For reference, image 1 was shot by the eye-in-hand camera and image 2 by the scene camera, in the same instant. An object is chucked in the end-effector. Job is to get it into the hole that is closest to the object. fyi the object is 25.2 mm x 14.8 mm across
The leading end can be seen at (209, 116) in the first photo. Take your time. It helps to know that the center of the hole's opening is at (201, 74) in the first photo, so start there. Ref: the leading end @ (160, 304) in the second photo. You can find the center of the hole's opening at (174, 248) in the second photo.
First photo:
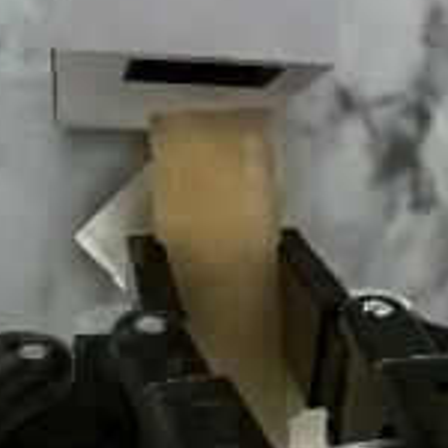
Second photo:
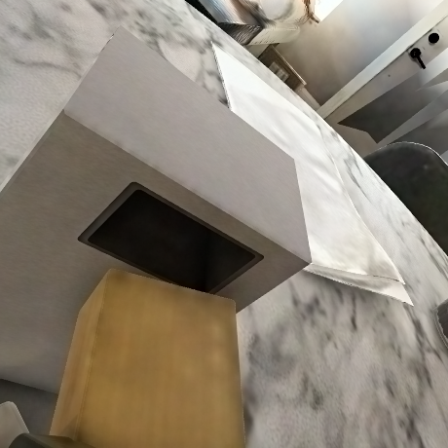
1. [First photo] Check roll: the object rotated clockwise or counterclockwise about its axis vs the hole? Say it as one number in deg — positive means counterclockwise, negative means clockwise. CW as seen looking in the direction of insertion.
+9

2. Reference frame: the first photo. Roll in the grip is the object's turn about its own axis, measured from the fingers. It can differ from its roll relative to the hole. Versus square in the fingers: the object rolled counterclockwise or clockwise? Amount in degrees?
counterclockwise, 10°

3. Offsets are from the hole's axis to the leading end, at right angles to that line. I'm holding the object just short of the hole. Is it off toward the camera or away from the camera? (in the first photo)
It's off away from the camera.

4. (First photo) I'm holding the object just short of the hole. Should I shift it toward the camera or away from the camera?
I should shift it toward the camera.

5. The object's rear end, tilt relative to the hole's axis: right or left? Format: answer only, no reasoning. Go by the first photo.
right
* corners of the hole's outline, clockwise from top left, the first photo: (137, 60), (278, 68), (257, 87), (129, 80)
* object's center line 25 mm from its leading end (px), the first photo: (216, 235)
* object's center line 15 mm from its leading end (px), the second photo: (153, 386)
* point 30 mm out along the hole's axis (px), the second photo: (147, 417)
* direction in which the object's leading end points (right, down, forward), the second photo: [-0.14, -0.64, 0.75]
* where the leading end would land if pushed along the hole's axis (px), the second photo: (165, 273)
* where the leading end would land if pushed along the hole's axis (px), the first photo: (209, 83)
